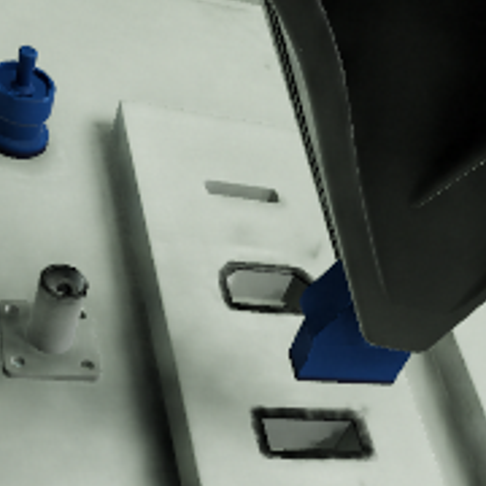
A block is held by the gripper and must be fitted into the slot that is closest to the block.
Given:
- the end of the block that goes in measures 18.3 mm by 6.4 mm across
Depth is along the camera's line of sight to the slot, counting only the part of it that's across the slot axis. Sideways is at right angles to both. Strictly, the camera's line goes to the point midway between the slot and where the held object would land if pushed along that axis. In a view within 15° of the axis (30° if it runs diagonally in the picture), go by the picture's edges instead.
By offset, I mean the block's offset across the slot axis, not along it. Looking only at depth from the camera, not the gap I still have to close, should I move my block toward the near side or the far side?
Toward the far side.
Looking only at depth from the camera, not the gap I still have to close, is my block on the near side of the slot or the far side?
It's on the near side.
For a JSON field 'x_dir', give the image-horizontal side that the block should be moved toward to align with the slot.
right
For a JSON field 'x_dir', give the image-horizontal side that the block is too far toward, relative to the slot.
left
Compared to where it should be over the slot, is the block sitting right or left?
left
